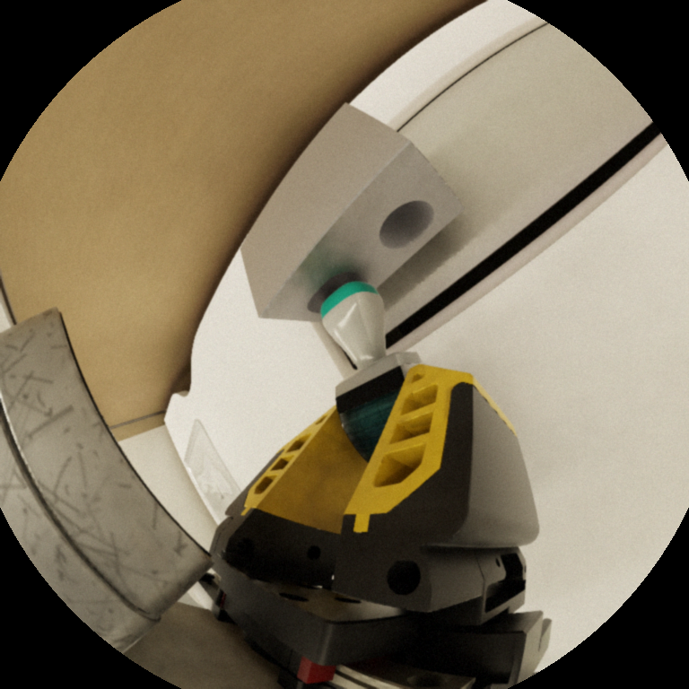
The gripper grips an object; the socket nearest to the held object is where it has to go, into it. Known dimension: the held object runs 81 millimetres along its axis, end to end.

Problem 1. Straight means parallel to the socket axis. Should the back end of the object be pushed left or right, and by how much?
Right, 5°
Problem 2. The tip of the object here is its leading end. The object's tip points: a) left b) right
b
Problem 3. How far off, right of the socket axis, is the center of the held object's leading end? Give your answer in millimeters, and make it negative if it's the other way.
3.3
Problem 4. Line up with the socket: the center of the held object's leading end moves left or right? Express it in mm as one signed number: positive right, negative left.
-3.3
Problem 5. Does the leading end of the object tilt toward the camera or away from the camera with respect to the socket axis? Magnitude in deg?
2° toward
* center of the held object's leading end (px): (345, 294)
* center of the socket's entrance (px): (338, 294)
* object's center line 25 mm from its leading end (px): (364, 341)
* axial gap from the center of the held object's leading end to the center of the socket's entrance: 2.6 mm
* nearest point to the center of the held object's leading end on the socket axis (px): (340, 298)
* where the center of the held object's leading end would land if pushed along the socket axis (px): (343, 289)
